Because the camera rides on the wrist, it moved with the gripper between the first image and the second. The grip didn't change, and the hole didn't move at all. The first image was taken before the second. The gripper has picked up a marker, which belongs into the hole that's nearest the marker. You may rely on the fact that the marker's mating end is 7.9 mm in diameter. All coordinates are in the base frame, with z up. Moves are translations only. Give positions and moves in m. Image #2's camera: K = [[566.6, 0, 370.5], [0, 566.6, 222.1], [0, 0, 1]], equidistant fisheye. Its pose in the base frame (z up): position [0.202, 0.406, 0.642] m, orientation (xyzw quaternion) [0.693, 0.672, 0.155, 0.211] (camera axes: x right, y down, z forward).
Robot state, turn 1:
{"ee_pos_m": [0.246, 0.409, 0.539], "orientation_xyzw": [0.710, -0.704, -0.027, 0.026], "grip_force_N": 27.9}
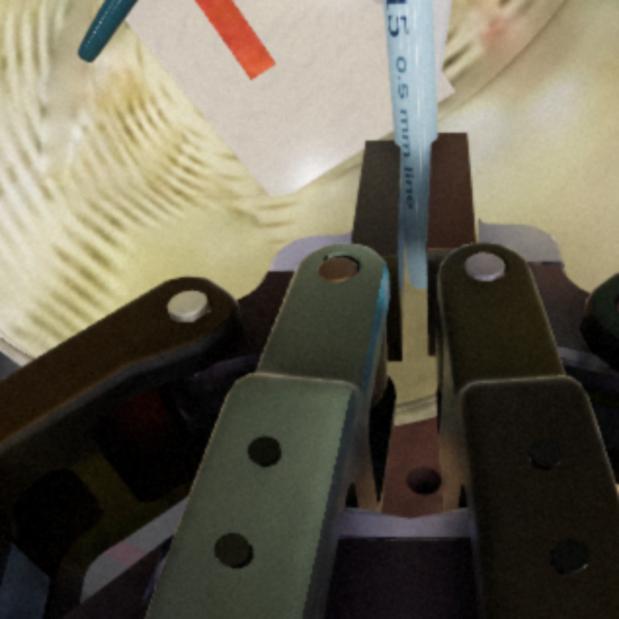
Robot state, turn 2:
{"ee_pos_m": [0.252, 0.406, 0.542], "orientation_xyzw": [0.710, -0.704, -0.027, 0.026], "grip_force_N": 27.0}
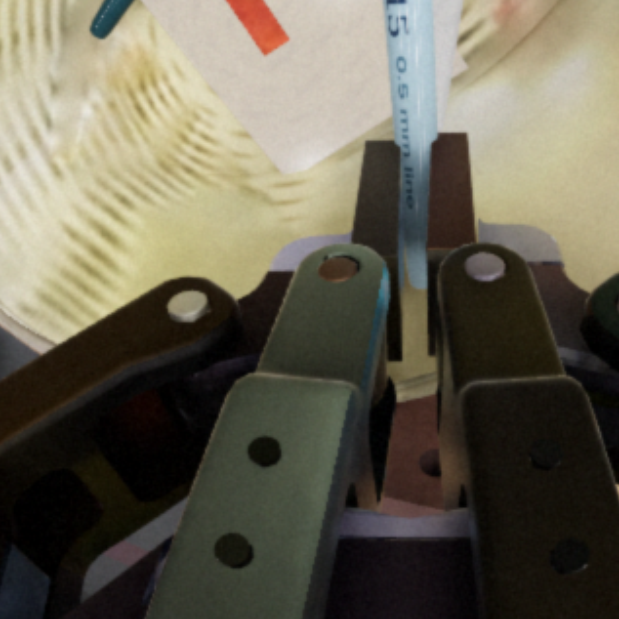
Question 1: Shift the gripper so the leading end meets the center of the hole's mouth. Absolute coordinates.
[0.319, 0.411, 0.540]
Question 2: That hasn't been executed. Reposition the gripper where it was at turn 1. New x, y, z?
[0.246, 0.409, 0.539]
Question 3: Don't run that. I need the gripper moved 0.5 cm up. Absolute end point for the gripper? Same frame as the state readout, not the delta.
[0.252, 0.406, 0.547]
